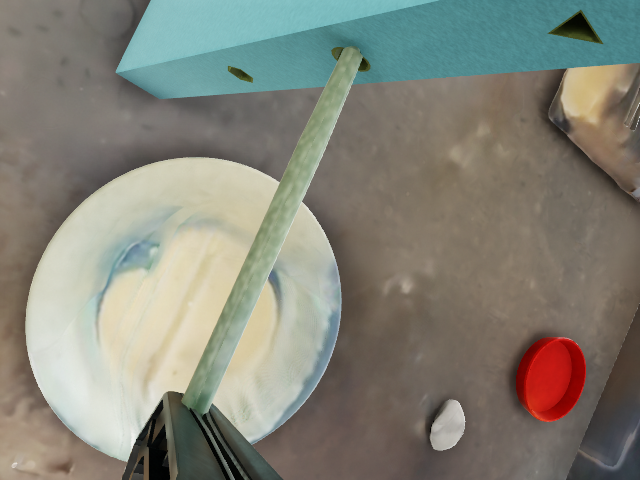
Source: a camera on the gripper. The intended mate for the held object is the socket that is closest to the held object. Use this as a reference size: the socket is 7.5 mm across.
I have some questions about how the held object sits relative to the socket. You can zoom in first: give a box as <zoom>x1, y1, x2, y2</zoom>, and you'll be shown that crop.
<zoom>270, 0, 440, 170</zoom>
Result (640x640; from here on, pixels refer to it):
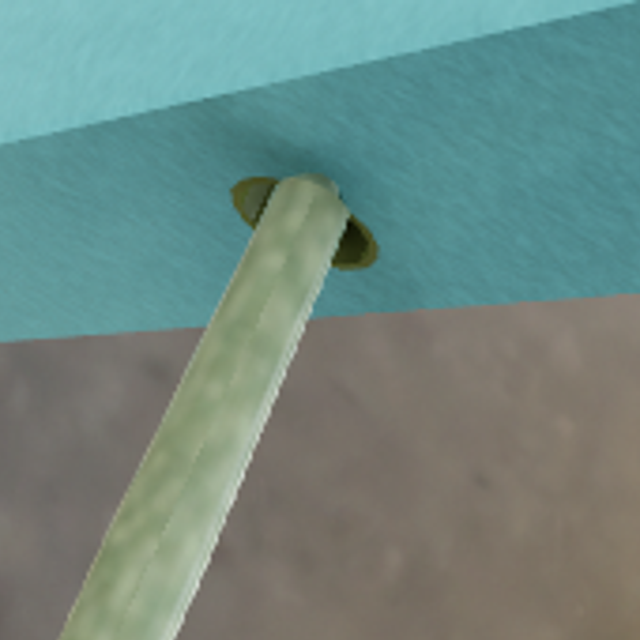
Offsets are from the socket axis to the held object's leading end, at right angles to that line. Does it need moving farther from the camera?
Yes.
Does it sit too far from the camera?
No.
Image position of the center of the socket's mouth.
(304, 224)
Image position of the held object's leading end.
(321, 183)
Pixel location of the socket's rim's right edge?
(368, 255)
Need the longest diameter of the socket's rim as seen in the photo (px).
142 px
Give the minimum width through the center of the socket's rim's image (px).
59 px
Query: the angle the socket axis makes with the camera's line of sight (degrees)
67°
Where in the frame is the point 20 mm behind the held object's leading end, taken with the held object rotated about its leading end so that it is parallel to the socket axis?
(162, 536)
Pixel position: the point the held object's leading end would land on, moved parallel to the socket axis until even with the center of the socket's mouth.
(323, 179)
